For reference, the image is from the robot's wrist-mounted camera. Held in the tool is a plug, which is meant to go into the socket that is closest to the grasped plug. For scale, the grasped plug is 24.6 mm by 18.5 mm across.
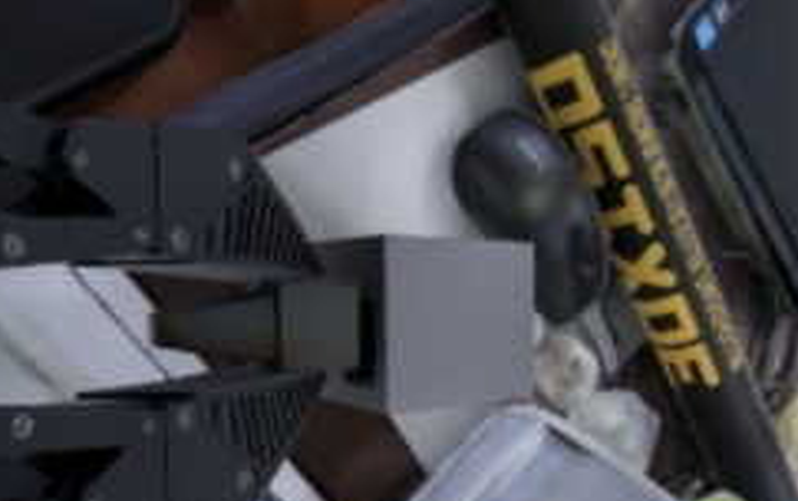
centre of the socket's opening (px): (358, 342)
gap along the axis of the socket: 5.3 mm
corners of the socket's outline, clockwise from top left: (342, 298), (374, 299), (375, 390), (343, 383)
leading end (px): (346, 322)
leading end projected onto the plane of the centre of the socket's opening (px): (363, 322)
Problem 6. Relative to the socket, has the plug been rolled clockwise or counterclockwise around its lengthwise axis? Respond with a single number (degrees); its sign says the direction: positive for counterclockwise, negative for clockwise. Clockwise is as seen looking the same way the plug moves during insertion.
-2
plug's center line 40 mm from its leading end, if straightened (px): (194, 327)
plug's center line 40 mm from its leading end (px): (191, 328)
